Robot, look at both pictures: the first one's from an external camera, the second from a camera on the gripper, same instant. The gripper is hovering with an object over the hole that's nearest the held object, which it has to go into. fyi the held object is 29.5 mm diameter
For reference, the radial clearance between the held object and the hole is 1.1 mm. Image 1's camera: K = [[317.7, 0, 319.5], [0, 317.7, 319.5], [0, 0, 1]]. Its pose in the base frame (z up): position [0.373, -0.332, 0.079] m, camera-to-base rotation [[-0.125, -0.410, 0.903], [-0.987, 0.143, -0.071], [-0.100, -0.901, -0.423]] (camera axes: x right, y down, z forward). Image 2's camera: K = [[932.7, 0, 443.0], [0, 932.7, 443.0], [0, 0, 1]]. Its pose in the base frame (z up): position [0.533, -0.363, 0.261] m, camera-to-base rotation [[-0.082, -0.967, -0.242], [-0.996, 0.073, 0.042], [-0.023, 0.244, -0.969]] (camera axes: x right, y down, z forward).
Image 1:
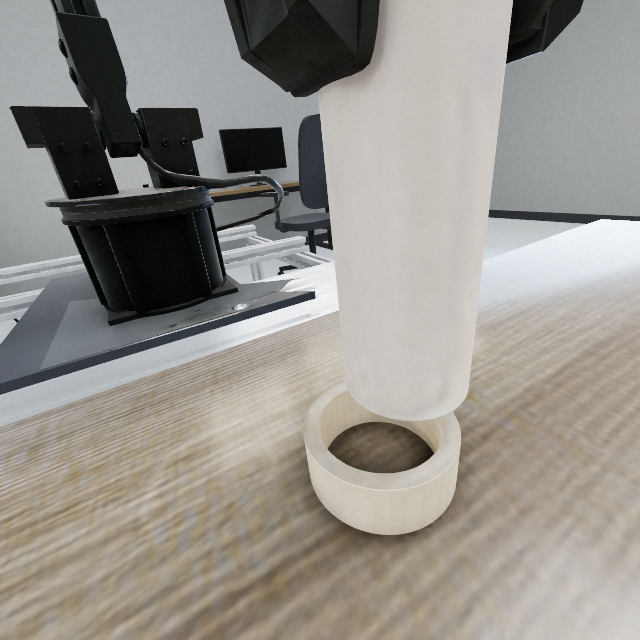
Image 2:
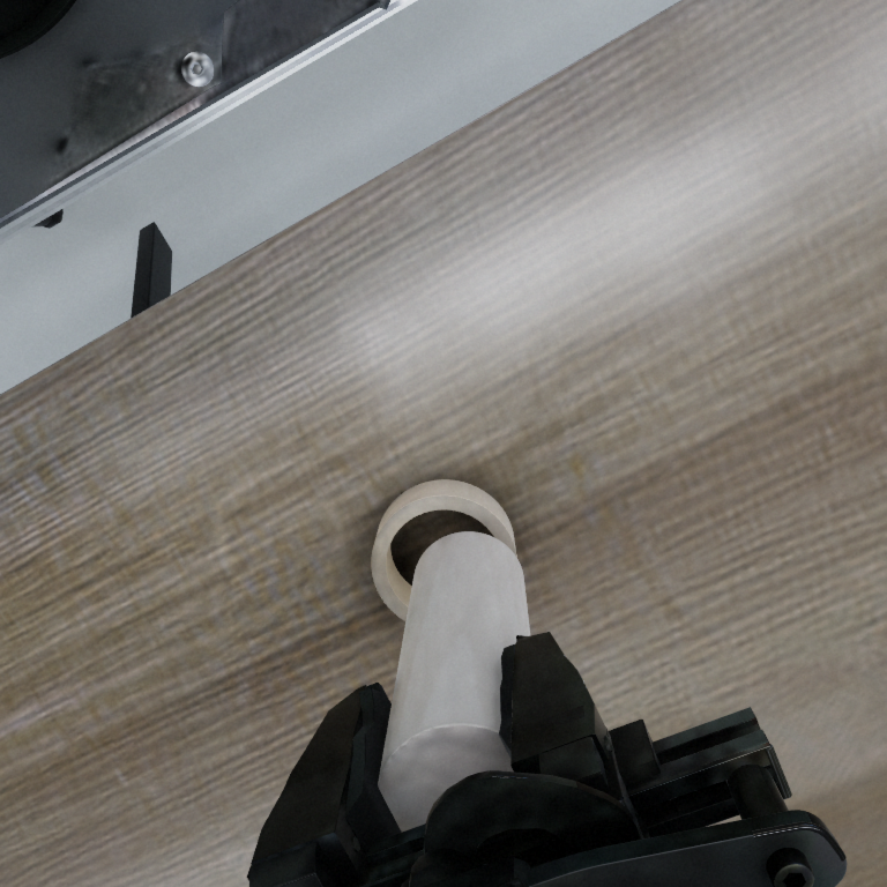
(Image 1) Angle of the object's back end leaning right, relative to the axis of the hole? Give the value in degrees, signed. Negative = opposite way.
-1
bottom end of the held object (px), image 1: x=404, y=379
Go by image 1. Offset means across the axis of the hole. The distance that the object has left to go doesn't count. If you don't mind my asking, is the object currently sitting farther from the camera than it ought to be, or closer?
farther
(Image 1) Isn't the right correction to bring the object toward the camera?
Yes
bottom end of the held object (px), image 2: x=468, y=582
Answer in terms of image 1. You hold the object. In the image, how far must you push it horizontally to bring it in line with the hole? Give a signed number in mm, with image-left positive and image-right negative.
+6.6 mm
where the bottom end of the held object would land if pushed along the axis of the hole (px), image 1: x=403, y=417
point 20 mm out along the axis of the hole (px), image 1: x=376, y=357
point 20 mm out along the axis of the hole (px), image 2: x=442, y=594
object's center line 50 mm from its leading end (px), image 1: x=405, y=160
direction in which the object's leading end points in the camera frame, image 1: [0.11, 0.89, 0.44]
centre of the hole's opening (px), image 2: x=444, y=565
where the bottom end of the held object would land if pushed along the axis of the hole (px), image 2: x=468, y=565
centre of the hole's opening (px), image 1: x=378, y=420
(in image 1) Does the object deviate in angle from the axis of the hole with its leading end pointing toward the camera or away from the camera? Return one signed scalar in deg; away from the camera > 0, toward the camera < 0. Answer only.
1
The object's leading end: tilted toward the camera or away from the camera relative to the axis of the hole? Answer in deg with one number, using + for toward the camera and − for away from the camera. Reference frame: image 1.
-1
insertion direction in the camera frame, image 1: [0.10, 0.90, 0.42]
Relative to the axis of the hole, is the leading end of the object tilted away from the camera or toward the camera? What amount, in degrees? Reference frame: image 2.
toward, 1 deg
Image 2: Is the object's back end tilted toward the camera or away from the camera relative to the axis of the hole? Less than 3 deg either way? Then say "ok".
ok
